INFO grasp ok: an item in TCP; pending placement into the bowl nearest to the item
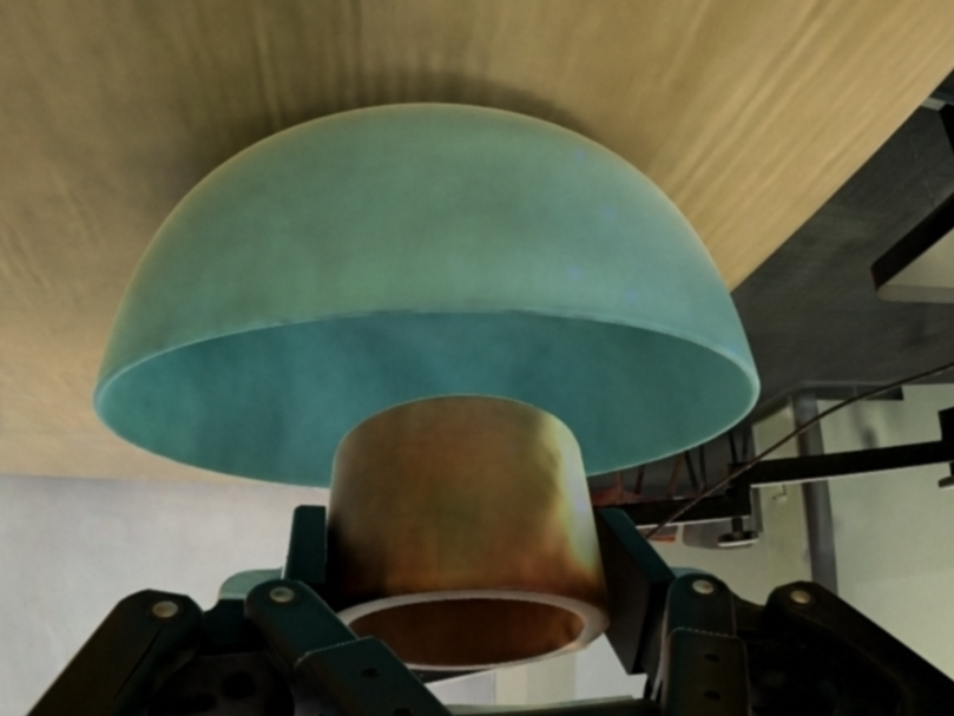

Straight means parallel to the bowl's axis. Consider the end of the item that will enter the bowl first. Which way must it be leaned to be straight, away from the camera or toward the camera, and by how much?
Toward the camera, 18°
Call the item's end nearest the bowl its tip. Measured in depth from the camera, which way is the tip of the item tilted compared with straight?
Away from the camera
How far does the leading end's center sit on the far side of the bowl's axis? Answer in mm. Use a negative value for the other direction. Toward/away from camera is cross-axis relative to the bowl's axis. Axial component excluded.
-15.0
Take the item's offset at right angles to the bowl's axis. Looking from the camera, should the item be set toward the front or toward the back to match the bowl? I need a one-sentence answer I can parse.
It should be set toward the back.
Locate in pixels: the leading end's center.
[456, 458]
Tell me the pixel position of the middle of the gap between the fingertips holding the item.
[456, 536]
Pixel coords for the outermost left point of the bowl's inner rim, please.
[128, 440]
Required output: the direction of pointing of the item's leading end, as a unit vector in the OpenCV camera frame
[0.06, -0.80, 0.60]
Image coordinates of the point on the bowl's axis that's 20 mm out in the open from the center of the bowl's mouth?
[429, 512]
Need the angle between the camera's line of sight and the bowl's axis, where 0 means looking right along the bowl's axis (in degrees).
77 degrees
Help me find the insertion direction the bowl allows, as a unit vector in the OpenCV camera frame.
[0.02, -0.94, 0.33]
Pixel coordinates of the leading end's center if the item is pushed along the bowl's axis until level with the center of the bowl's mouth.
[455, 421]
